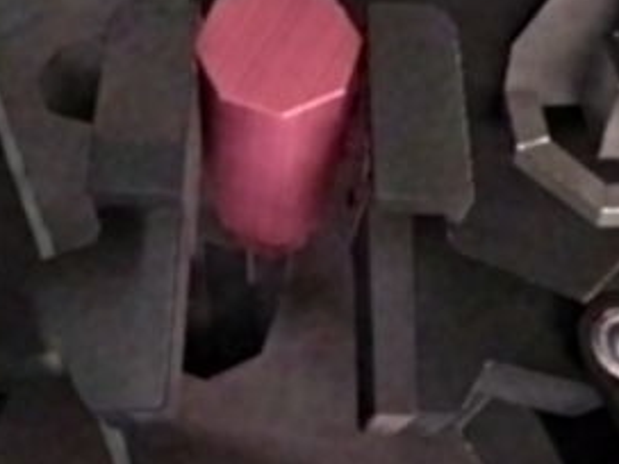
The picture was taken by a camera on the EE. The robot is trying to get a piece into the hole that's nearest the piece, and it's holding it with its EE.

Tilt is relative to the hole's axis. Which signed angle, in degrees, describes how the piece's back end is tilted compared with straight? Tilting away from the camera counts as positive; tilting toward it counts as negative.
-9°

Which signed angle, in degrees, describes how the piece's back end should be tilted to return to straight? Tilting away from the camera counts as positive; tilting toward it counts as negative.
+9°

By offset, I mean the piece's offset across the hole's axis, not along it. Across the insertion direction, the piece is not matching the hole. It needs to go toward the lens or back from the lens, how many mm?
Toward the lens, 1.5 mm.

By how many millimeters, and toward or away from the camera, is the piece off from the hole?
1.5 mm away from the camera.

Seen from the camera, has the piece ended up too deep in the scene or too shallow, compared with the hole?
Too deep

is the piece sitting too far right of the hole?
yes
